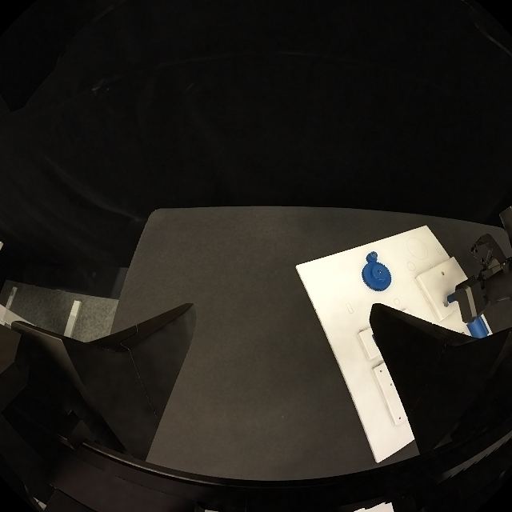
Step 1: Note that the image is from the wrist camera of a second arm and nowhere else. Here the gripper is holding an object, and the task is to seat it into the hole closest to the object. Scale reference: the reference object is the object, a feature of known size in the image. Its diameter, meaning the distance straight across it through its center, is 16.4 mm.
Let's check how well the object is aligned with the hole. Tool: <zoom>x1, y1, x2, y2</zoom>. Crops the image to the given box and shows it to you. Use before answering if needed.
<zoom>400, 250, 500, 350</zoom>
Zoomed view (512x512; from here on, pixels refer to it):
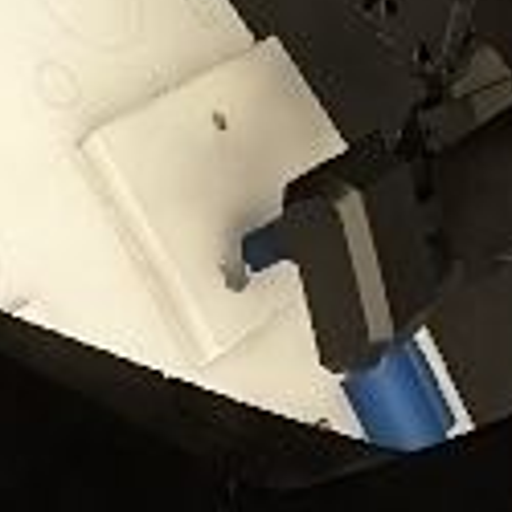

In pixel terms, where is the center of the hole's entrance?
(234, 272)

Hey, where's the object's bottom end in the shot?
(252, 253)

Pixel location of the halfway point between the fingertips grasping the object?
(282, 237)

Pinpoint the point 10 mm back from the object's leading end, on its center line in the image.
(268, 244)

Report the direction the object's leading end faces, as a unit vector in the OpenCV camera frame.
[-0.04, 0.47, 0.88]

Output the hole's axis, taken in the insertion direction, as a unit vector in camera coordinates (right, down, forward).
[0.02, 0.56, 0.83]

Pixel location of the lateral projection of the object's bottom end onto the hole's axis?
(240, 267)

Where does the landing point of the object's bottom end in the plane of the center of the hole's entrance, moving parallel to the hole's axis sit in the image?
(245, 258)

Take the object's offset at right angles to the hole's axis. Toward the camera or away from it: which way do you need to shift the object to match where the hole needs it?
Toward

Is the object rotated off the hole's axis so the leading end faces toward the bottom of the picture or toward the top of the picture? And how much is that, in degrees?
Hard to tell from this view: probably between 18.0 deg up and 15.0 deg down. A closer look or another angle would help.

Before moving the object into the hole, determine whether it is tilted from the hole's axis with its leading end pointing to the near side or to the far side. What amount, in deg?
Can't tell exactly from this view: probably between 19.0 deg to the near side and 14.0 deg to the far side. I'd look again from closer, or from another side.
